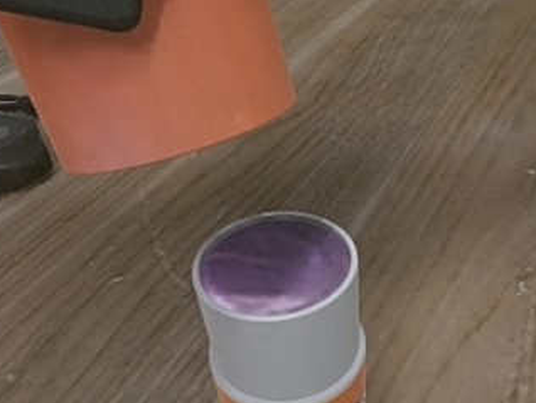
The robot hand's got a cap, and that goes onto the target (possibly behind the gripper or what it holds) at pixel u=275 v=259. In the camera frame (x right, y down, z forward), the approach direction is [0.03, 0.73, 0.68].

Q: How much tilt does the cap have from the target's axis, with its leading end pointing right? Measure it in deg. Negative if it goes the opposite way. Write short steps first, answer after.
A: Leading end at x=182, y=129
10 mm back along its center line: x=149, y=37
If it were straight, that would be at x=161, y=40
The difference has a component of 13.2 px left
At about 9.81 px/mm, that's 13.2 / 9.81 = 1.3 mm
Its tail end leans asin(1.3 / 10) = 7° that way, so its leading end points right
Final answer: +7
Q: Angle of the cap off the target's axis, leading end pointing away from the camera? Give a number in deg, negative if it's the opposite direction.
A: -16
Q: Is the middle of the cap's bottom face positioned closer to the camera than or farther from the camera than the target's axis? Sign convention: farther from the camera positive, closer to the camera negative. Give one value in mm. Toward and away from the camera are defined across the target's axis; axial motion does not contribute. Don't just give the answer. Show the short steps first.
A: Leading end at x=182, y=129, target at x=275, y=259
Gap along the axis ≈ 23.2 mm
Pushed straight on, it lands at x=219, y=277
Its miss has a component of 7.6 px closer to the camera
Scale that way ≈ 4.48 px/mm
Offset = 7.6 / 4.48 = 1.7 mm
Final answer: -1.7
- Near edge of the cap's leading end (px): x=174, y=158
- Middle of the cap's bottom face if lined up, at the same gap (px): x=253, y=112
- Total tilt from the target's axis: 18°
